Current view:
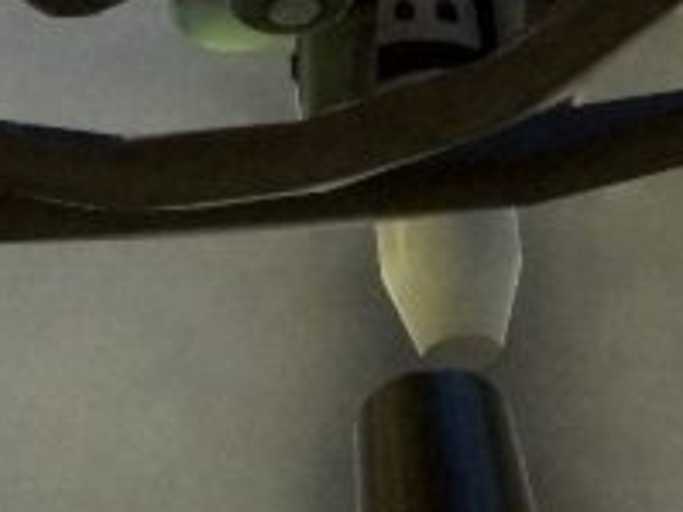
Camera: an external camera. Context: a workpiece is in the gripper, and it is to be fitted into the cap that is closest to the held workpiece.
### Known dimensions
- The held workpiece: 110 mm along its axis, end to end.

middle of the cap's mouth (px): (431, 416)
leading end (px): (462, 353)
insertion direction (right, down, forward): [0.13, 0.79, -0.60]
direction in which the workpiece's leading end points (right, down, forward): [0.12, 0.90, -0.42]
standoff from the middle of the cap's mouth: 6.1 mm
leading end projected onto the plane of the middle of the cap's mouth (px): (469, 401)
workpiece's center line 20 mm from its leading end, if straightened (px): (439, 205)

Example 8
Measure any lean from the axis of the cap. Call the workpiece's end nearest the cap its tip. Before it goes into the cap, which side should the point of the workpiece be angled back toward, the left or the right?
It should be angled back toward the right.

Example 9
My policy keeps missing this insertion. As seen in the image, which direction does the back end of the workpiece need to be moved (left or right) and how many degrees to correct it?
Left, 2 degrees

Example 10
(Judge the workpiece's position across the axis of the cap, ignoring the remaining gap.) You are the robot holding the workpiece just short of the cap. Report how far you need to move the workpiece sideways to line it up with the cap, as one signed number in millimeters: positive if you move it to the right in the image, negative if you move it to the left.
-4.0 mm

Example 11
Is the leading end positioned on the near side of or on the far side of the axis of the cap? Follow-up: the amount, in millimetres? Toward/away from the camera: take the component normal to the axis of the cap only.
1.5 mm to the near side

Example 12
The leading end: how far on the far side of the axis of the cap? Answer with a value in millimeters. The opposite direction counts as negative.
-1.5

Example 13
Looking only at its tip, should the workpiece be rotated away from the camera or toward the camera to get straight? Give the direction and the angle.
Toward the camera, 12°
